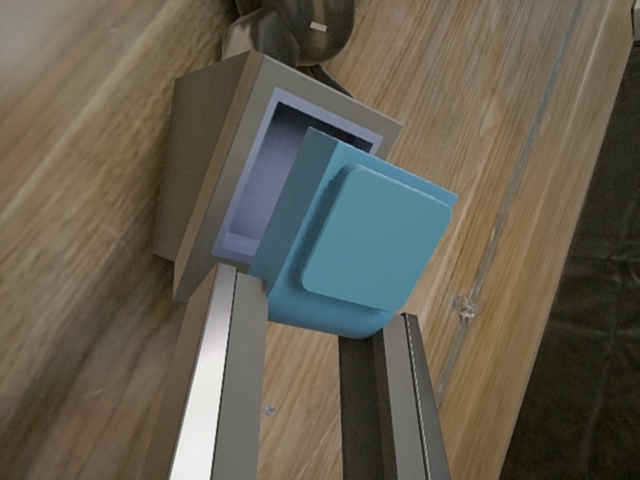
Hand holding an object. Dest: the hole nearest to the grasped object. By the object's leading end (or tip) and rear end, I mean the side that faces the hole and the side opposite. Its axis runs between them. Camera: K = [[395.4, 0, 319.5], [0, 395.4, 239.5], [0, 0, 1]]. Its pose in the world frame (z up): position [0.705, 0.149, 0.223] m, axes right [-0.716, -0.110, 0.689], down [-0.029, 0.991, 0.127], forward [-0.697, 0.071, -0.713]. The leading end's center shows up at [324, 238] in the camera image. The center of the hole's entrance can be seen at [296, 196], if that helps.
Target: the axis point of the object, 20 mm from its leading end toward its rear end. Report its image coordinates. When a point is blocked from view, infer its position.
[355, 274]
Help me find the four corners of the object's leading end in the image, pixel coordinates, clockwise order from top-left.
[308, 125], [414, 174], [337, 325], [233, 303]
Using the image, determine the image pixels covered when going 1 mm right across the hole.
3.0
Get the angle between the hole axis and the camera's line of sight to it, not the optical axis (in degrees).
25.0 degrees
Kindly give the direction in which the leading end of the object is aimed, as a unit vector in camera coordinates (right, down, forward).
[-0.32, -0.39, 0.87]
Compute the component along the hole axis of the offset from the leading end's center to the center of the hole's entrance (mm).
31.2 mm
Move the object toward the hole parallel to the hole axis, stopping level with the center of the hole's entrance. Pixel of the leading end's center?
[296, 195]
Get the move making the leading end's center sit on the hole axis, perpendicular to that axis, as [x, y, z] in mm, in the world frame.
[0.0, 0.3, -0.1]
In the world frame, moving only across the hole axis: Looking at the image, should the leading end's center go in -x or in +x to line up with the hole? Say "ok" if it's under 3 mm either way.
ok
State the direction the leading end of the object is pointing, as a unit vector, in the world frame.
[-0.37, -0.29, -0.88]
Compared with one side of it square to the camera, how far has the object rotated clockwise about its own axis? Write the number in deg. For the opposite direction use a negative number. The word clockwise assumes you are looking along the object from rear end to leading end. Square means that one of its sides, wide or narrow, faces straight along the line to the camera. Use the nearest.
-27.9
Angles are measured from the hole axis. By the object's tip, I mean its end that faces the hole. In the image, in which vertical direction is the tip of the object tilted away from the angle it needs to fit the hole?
Down
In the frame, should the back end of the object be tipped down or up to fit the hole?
down
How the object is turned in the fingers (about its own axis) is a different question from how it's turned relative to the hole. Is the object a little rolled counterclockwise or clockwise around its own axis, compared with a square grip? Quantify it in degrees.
counterclockwise, 0.7 degrees
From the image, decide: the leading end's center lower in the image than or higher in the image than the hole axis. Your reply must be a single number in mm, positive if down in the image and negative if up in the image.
-0.3
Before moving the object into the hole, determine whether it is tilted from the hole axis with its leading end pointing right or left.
left
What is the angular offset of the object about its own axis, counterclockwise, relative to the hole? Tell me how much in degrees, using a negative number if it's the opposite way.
-1.0
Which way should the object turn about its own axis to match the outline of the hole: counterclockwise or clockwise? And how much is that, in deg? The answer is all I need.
counterclockwise, 1.0 degrees
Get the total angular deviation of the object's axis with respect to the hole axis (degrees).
4.4 degrees
